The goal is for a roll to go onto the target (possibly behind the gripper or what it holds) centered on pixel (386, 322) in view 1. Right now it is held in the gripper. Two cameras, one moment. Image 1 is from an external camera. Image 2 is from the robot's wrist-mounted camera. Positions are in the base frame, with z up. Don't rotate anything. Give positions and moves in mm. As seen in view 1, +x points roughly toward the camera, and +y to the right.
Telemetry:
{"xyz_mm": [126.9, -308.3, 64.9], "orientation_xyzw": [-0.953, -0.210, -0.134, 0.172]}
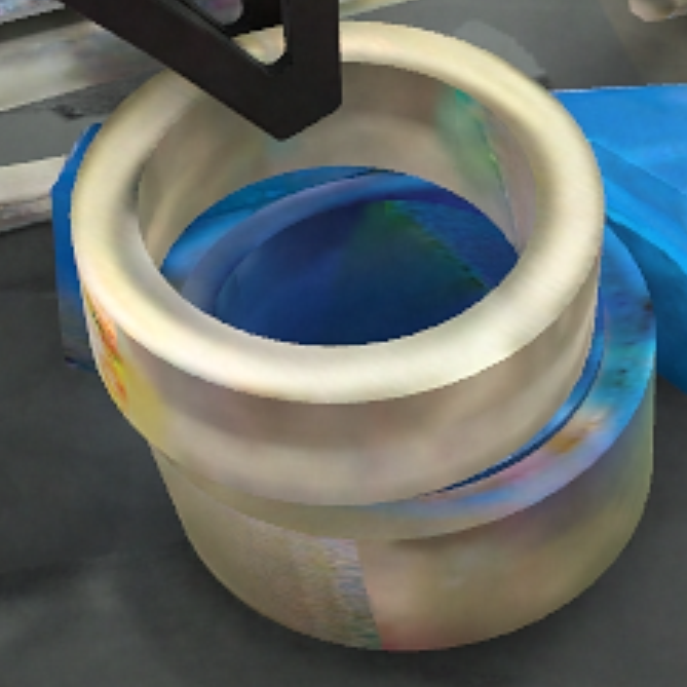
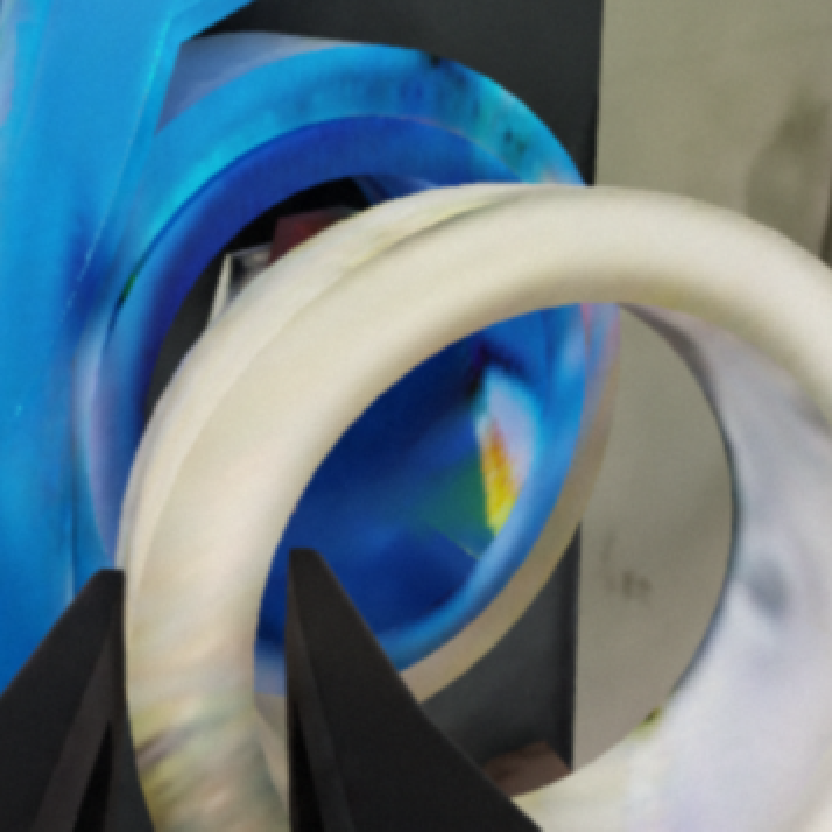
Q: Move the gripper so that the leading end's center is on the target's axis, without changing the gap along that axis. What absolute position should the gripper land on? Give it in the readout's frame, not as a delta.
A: [114.8, -301.0, 64.9]
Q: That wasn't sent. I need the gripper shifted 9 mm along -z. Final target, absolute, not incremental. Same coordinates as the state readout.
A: [126.9, -308.3, 55.9]
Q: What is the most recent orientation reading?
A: [-0.953, -0.210, -0.134, 0.172]
